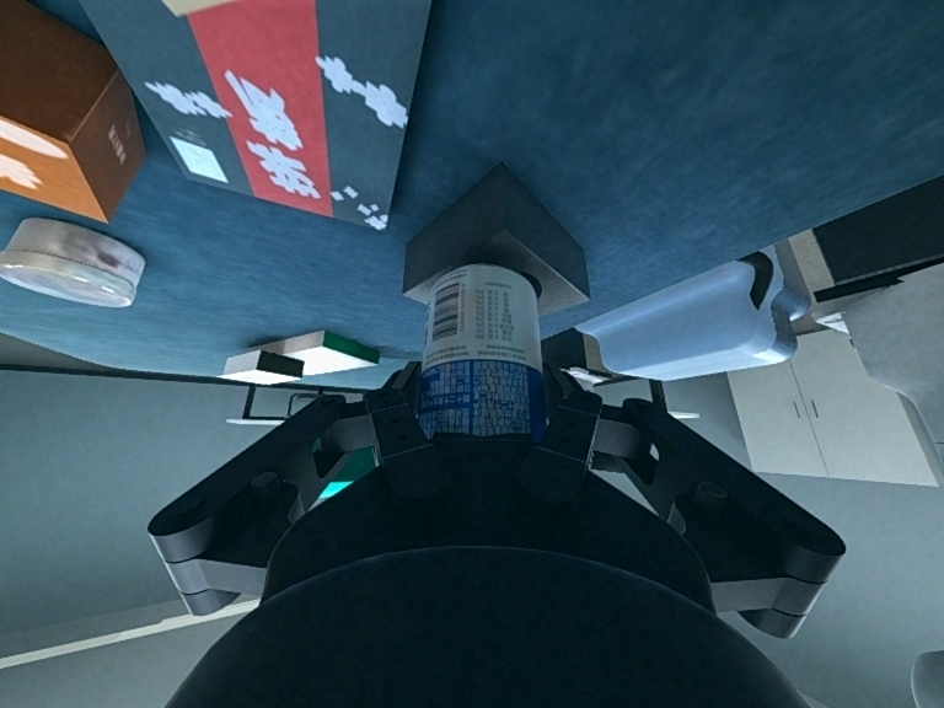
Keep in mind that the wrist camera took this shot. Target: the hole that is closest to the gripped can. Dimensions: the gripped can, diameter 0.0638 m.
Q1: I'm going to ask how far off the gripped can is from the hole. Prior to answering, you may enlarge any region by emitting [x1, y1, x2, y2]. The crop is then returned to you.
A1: [230, 20, 670, 460]
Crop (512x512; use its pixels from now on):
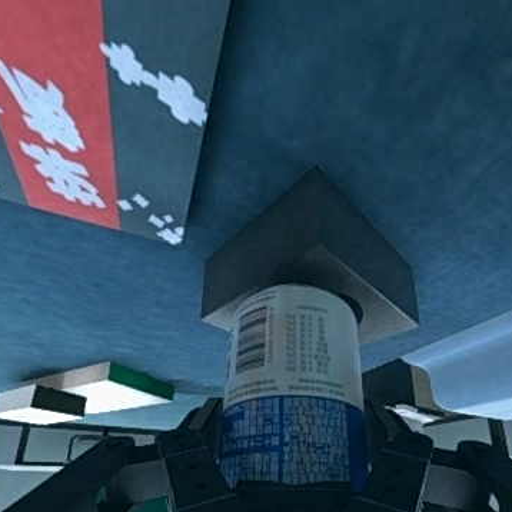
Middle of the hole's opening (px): (307, 320)
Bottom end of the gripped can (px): (293, 314)
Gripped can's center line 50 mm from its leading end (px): (292, 404)
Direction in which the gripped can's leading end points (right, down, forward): [0.02, -0.93, 0.38]
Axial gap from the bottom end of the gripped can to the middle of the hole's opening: 10.6 mm
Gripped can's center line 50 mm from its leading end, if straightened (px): (294, 406)
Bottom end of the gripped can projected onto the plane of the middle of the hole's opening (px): (293, 296)
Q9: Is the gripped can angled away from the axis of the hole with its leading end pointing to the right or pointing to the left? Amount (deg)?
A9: Right, 1°
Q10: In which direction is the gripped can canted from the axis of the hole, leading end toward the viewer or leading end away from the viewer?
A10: Away
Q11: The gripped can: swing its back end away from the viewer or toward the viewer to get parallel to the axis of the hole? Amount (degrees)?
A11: Away, 6°
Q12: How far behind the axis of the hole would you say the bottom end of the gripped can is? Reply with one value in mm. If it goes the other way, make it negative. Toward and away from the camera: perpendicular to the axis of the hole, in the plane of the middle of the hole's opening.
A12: -26.3
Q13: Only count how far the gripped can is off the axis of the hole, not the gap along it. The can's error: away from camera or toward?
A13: Toward the camera.
